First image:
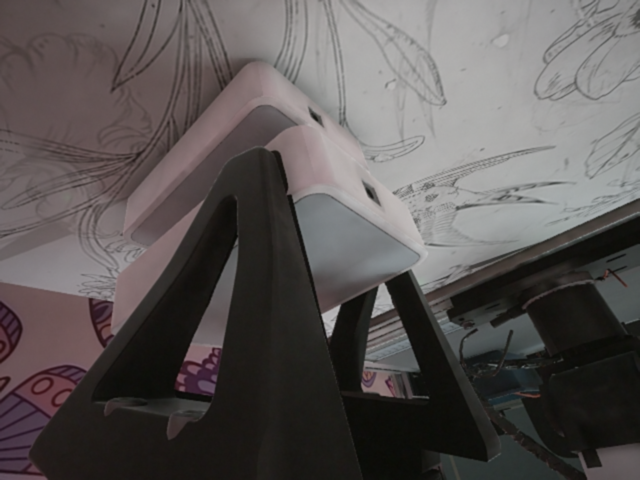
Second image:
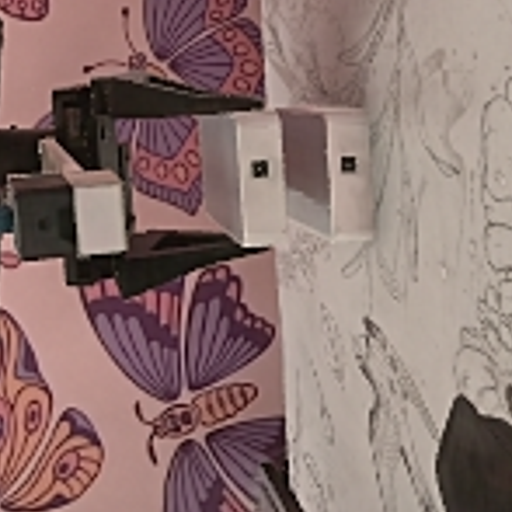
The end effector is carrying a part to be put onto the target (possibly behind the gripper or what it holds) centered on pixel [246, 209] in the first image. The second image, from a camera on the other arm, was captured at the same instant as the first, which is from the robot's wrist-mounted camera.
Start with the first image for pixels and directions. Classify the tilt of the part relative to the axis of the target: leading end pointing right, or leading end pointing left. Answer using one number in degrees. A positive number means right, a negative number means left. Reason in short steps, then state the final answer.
Leading end at (263, 243)
10 mm back along its center line: (266, 266)
If it were straight, that would be at (266, 266)
The difference has a component of 0.5 px right
At about 2.74 px/mm, that's 0.5 / 2.74 = 0.2 mm
Its rear end leans asin(0.2 / 10) = 1° that way, so its leading end points left
So: -1
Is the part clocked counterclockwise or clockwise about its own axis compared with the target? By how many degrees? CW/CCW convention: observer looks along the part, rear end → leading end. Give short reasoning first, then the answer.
Across its leading end, its midline runs from (187, 296) to (368, 170)
Matched to the target, that would run from (191, 296) to (365, 168)
So it's rolled about 2° clockwise
So: 2° clockwise
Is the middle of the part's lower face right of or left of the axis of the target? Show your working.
Leading end at (263, 243), target at (246, 209)
Gap along the axis ≈ 25.5 mm
Pushed straight on, it lands at (256, 193)
Its miss has a component of 11.9 px right
Scale that way ≈ 2.34 px/mm
Offset = 11.9 / 2.34 = 5.1 mm
So: Right
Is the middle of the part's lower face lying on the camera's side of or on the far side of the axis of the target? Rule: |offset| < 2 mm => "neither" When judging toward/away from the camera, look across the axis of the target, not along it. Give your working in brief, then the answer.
The first image: leading end at (263, 243), target at (246, 209)
The second image: leading end at (259, 166), target at (300, 168)
Let g be the gap along the axis, d the offset away from the first image's camera, and s the offset to the right in the first image
s ≈ 5.1 mm
In the first image it looks 13.4 mm out along the axis: 0.78 g + 0.63 d - 0.01 s = 13.4
In the second image it looks -2.2 mm across the axis (down is positive): 0.61 d + 0.79 s = -2.2
Solving: g = 25.5 mm, d = -10.2 mm
So: Camera's side
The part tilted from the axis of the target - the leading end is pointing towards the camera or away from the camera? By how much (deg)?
0°
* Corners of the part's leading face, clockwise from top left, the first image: (109, 279), (300, 111), (412, 208), (245, 308)
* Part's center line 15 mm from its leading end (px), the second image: (231, 168)
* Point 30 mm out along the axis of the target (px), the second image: (246, 171)
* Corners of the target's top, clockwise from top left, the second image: (272, 106), (326, 109), (334, 245), (279, 216)
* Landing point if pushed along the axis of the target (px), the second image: (305, 164)
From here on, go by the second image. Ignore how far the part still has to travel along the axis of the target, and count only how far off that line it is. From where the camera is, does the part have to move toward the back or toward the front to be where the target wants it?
back
